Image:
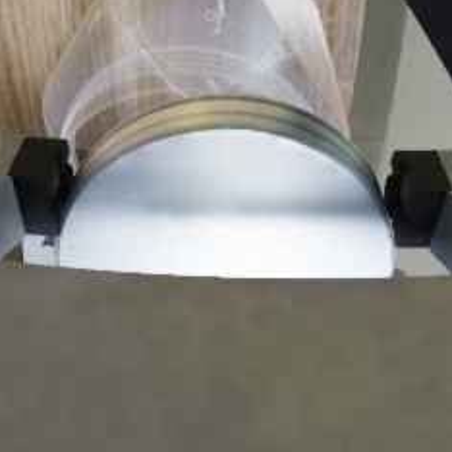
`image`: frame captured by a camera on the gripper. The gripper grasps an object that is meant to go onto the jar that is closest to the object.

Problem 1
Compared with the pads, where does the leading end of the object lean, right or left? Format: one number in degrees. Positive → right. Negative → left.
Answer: -1
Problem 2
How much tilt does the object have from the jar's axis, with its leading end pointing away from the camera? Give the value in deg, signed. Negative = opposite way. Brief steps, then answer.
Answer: If it were straight, the object would be seen about 46° from end-on
It's seen about 37° from end-on
Its tail end leans 46 - 37 = 9° toward the camera, so its leading end points away from the camera
Answer: 9
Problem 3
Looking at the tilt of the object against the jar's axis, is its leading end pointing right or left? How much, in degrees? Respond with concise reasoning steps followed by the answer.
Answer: Leading end at (225, 242)
10 mm back along its center line: (224, 266)
If it were straight, that would be at (223, 271)
The difference has a component of 0.5 px right
At about 4.1 px/mm, that's 0.5 / 4.1 = 0.1 mm
Its tail end leans asin(0.1 / 10) = 1° that way, so its leading end points left
Answer: 1 degree left
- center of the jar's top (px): (186, 205)
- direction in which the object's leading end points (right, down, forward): [0.02, -0.36, 0.93]
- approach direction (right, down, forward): [0.05, -0.51, 0.86]
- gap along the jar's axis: 13.2 mm
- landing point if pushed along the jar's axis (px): (226, 208)
